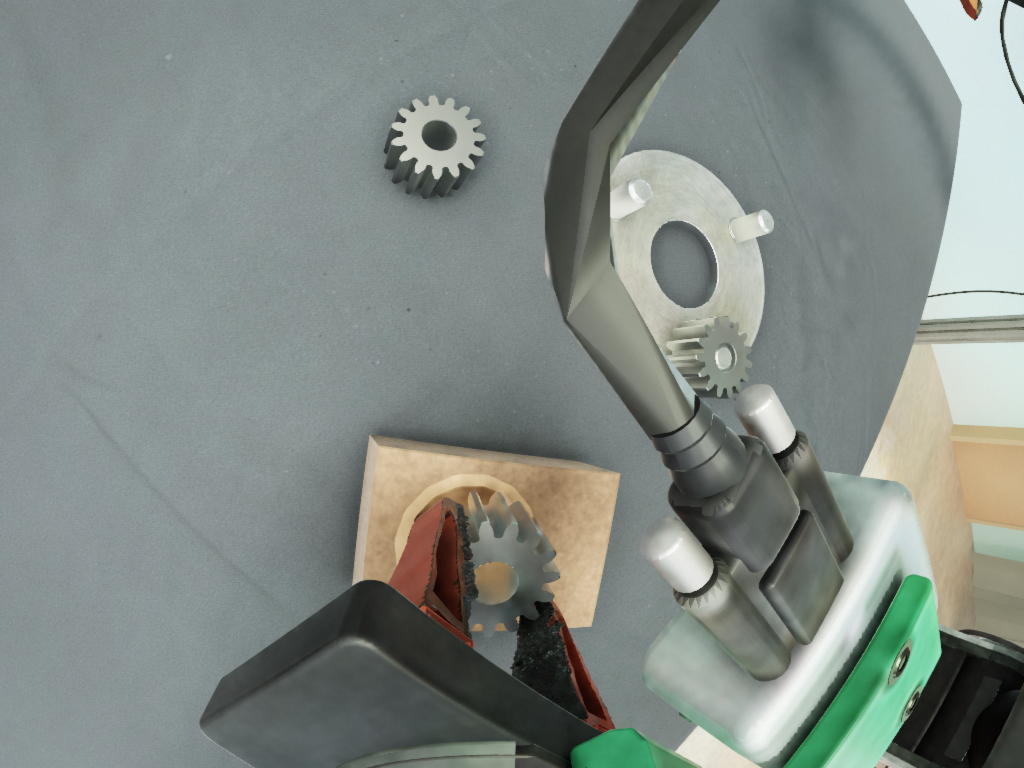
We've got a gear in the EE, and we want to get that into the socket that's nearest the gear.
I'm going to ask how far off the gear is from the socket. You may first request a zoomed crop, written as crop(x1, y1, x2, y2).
crop(320, 400, 570, 650)
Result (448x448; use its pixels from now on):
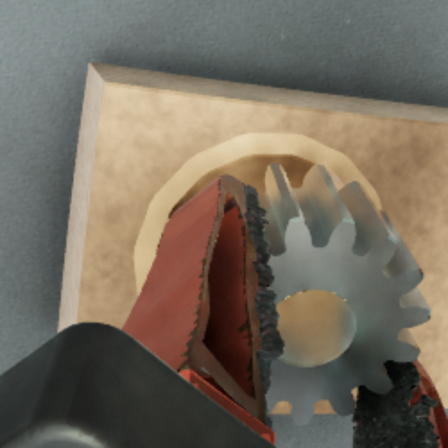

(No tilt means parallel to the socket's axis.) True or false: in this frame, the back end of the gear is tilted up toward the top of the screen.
False

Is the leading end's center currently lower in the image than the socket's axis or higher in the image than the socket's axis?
Higher

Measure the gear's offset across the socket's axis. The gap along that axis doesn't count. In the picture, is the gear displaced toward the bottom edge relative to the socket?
No

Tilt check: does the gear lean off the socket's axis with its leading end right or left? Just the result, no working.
Right

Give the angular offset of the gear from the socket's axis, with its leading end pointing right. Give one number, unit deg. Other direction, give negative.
9

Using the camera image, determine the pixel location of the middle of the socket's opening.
(266, 261)

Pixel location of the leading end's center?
(288, 261)

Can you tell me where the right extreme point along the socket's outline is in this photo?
(370, 250)

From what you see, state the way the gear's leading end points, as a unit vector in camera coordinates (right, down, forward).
[-0.21, -0.15, 0.97]

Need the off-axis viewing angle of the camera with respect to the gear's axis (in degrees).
29°

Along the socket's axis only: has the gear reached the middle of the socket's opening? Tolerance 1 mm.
No

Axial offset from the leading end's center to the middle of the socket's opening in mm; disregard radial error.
16.3 mm

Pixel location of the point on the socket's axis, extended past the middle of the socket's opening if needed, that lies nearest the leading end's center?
(289, 286)

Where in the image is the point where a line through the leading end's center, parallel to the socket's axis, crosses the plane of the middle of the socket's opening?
(264, 238)
